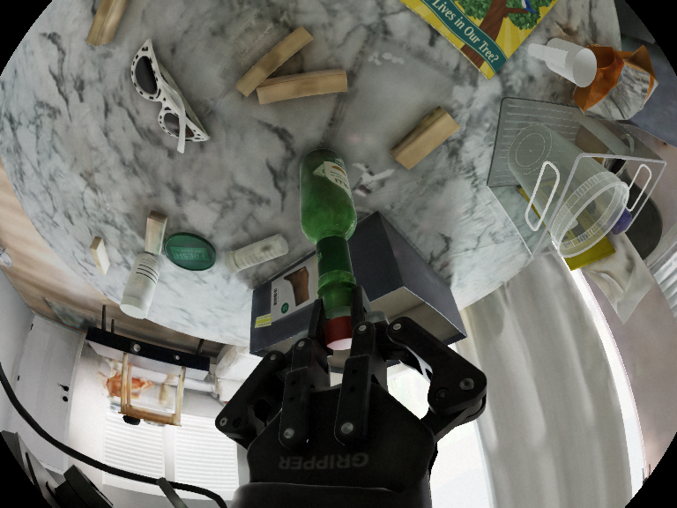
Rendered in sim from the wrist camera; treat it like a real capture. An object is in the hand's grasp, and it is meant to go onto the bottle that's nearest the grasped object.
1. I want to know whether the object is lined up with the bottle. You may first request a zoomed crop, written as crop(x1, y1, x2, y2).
crop(280, 290, 380, 390)
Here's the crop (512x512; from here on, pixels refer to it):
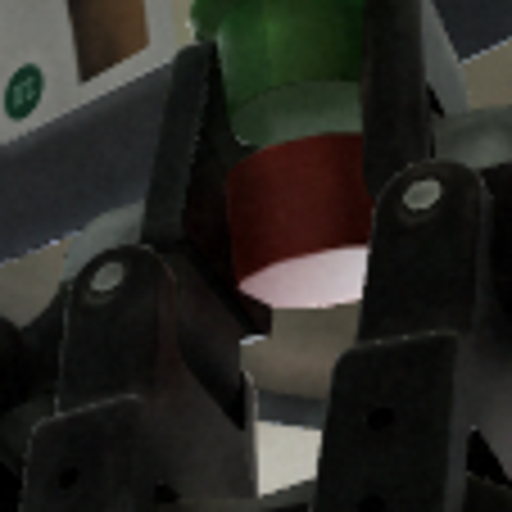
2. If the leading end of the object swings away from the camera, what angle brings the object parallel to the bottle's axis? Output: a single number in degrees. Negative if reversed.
2
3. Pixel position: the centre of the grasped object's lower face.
[318, 170]
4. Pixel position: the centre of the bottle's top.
[309, 118]
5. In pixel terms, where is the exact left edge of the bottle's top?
[227, 128]
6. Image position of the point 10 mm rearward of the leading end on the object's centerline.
[330, 245]
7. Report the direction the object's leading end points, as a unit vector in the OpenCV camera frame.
[-0.14, -0.79, 0.60]
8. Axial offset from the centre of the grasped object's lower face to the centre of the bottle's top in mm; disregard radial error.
7 mm
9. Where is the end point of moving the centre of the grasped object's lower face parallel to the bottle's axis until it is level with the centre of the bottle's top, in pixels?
[312, 120]
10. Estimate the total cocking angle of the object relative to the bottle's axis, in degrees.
2°
